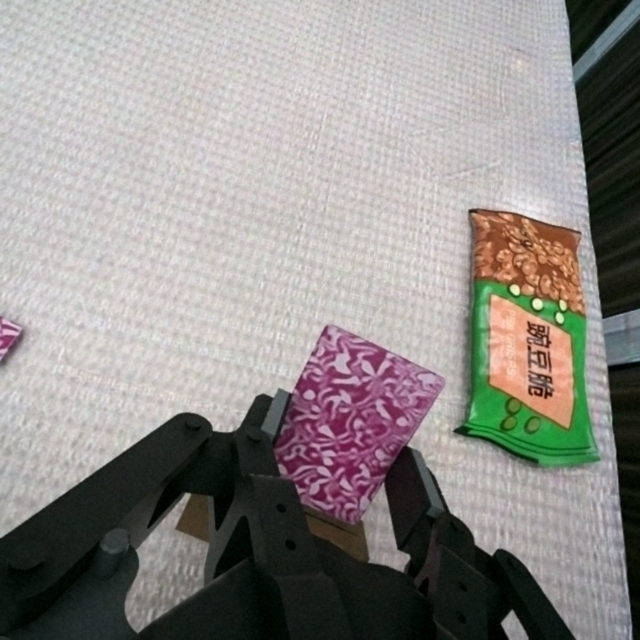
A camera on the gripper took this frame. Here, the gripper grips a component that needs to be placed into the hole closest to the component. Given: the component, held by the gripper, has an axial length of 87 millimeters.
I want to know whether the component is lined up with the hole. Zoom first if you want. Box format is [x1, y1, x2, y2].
[180, 290, 500, 610]
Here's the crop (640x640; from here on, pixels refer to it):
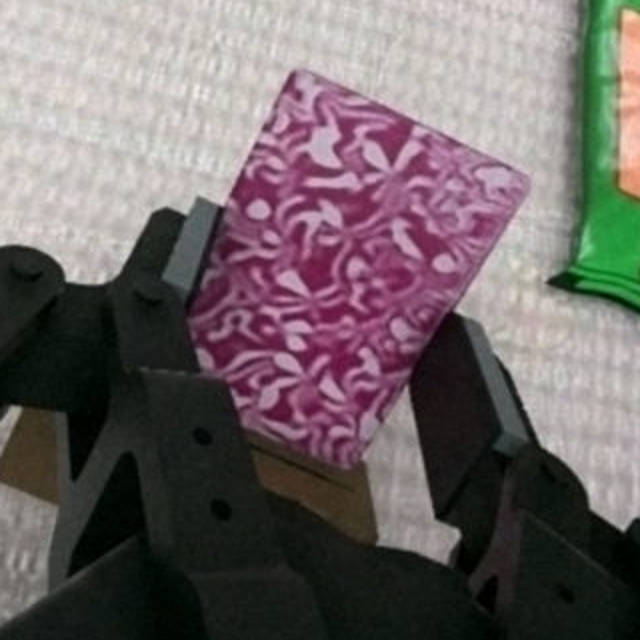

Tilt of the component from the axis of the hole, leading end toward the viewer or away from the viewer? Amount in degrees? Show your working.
Leading end at (244, 428)
50 mm back along its center line: (337, 262)
If it were straight, that would be at (337, 253)
The difference has a component of 7.1 px toward the viewer
At about 1.6 px/mm, that's 7.1 / 1.6 = 4.4 mm
Its rear end leans asin(4.4 / 50) = 5° that way, so its leading end points away from the viewer
Answer: Away, 5 degrees

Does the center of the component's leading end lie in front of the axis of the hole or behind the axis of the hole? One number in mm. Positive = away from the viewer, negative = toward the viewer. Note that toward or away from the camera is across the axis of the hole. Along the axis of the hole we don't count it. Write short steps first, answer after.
Leading end at (244, 428), hole at (221, 432)
Gap along the axis ≈ 2.5 mm
Pushed straight in, it lands at (240, 437)
Its miss has a component of 6.8 px away from the viewer
Scale that way ≈ 2.72 px/mm
Offset = 6.8 / 2.72 = 2.5 mm
Answer: 2.5

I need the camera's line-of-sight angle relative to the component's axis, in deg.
50 degrees

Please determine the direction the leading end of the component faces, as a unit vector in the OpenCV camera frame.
[-0.43, 0.87, 0.24]
